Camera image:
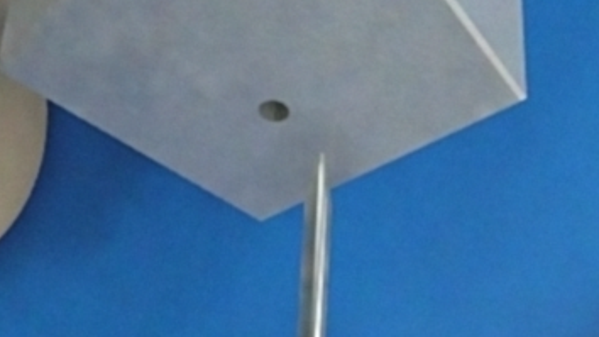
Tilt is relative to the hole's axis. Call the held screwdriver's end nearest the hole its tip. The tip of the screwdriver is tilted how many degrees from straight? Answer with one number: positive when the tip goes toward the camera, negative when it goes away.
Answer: +12°

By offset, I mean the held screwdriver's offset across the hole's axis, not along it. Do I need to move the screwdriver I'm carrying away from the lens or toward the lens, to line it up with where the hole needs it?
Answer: I need to move it toward the lens.

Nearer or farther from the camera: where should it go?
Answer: nearer

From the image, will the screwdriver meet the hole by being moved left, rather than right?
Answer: Yes

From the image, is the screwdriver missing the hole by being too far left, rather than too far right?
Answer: No

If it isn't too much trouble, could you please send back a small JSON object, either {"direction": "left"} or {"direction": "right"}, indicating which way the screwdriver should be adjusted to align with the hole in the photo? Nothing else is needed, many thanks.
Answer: {"direction": "left"}
